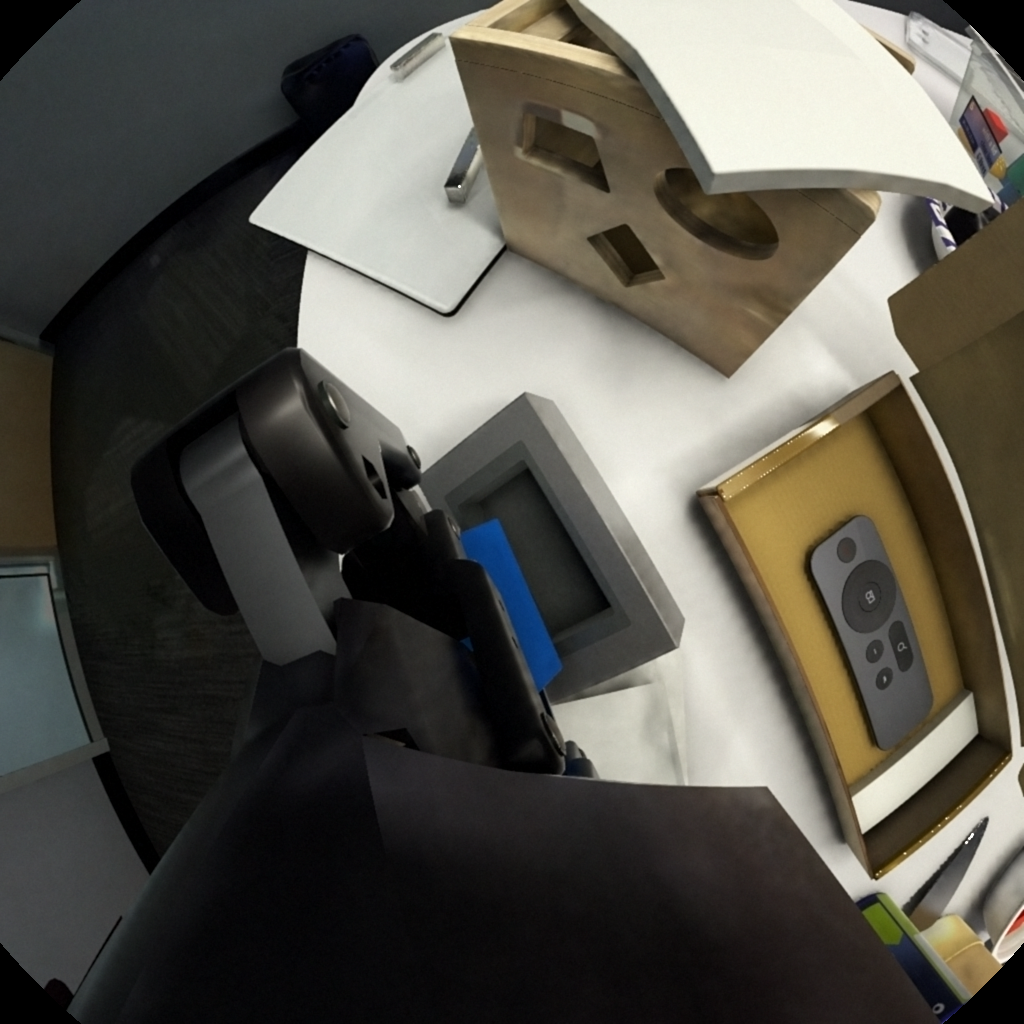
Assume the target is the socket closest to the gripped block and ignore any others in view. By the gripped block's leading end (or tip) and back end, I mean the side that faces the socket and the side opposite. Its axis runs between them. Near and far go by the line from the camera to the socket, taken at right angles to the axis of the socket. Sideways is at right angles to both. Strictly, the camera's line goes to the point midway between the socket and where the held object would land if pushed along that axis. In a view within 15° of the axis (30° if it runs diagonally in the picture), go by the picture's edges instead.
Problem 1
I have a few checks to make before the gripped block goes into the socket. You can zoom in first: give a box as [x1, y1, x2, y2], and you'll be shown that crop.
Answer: [300, 460, 710, 870]
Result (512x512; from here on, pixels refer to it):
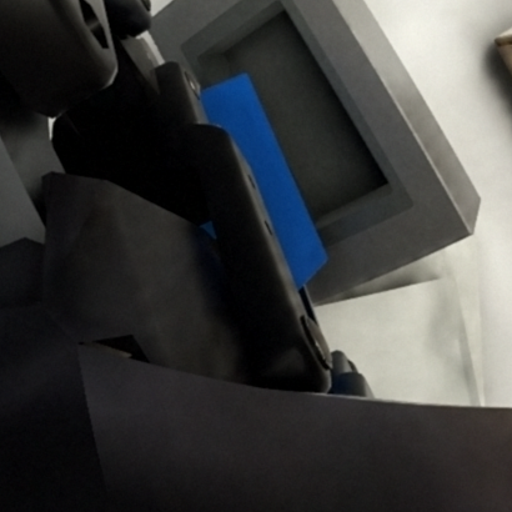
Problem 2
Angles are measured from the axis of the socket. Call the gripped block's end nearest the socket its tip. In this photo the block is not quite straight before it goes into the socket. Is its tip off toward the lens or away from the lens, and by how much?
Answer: Toward the lens, 11°
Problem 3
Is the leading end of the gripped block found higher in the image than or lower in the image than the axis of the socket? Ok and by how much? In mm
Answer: lower, 8 mm
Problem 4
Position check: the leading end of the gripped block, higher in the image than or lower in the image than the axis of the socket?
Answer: lower
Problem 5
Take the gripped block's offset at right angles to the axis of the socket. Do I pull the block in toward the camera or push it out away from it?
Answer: Pull it in toward the camera, 18 mm.
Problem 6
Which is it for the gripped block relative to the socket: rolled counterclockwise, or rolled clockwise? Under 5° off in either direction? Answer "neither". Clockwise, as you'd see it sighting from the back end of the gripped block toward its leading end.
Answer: clockwise
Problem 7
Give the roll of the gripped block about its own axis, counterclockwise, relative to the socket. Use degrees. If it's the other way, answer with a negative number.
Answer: -10
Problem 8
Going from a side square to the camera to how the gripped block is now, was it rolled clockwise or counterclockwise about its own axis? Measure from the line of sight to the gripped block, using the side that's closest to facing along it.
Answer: clockwise
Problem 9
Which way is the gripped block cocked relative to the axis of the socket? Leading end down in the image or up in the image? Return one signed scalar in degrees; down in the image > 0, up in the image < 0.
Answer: -2
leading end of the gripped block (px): [252, 178]
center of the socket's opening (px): [290, 122]
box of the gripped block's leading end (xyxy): [179, 70, 330, 269]
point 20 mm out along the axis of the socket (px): [261, 138]
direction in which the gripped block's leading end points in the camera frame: [0.53, -0.23, 0.81]
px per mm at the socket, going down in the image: 3.5
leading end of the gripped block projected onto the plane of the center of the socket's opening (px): [259, 173]
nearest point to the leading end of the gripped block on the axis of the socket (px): [283, 125]
